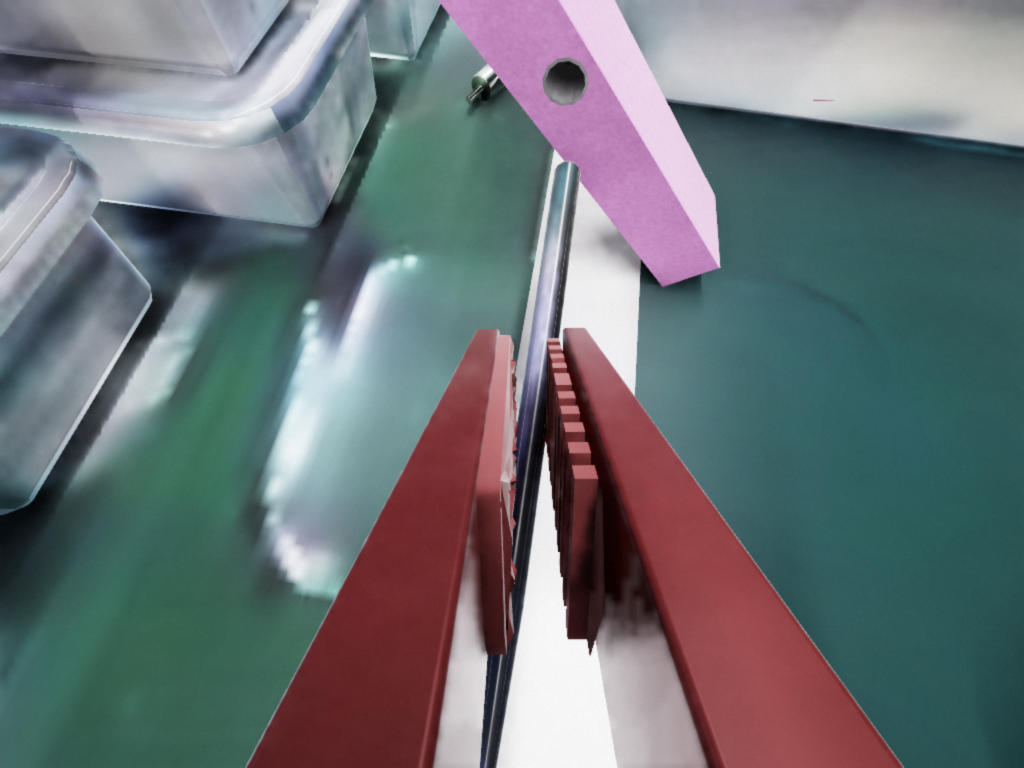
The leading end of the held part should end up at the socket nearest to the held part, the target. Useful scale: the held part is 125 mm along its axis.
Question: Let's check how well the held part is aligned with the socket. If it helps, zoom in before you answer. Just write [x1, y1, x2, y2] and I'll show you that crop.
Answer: [380, 0, 730, 350]
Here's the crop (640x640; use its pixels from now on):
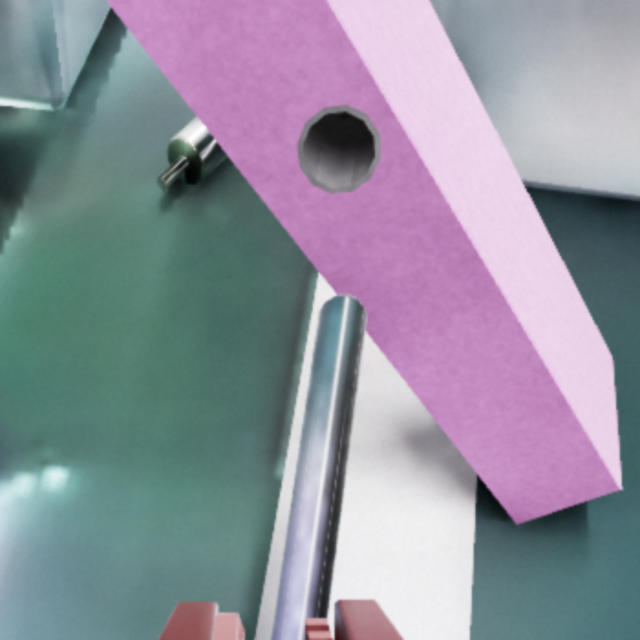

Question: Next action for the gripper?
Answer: Tilt the held part's tail end 11.9 deg nearer to the camera, pivoting on its leading end. Shift the held part 3 mm to the left and 4 mm nearer to the camera. Then slide it straight in.

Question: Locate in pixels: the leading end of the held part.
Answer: (344, 306)

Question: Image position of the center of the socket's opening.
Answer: (338, 151)

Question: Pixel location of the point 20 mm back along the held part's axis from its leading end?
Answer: (323, 457)

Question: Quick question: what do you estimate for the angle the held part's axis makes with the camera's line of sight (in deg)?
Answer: 50.1

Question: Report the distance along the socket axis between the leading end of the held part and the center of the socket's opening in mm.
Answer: 23 mm

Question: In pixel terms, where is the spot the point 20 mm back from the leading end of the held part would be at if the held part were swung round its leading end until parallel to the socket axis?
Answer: (327, 433)

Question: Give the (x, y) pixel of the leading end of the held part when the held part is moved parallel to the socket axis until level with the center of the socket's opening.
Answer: (360, 182)

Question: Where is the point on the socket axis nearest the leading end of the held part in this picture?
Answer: (320, 275)
